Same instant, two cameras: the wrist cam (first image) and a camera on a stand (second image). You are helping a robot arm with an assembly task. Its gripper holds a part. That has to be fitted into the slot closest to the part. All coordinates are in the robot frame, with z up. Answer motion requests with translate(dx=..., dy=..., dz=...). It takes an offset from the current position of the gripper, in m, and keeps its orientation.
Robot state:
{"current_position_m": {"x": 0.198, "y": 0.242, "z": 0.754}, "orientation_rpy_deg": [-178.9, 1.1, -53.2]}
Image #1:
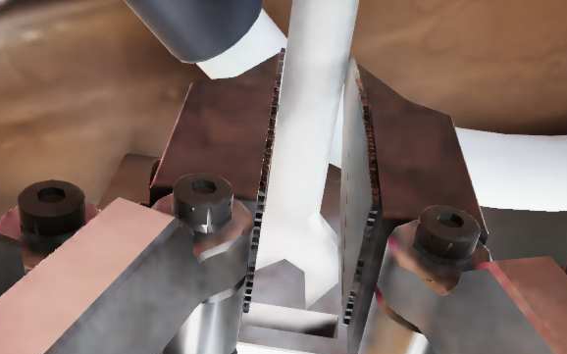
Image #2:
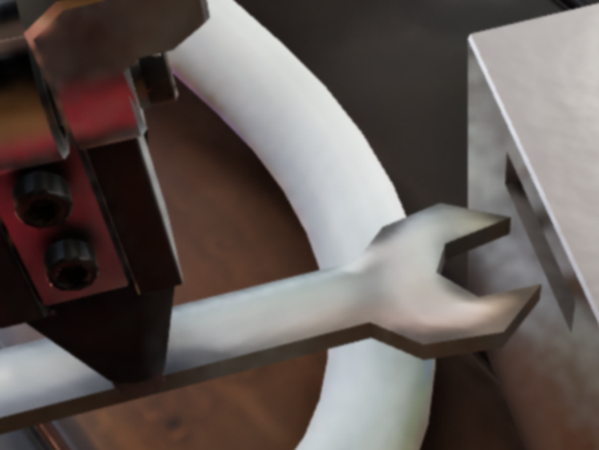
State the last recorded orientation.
[-178.9, 1.1, -53.2]
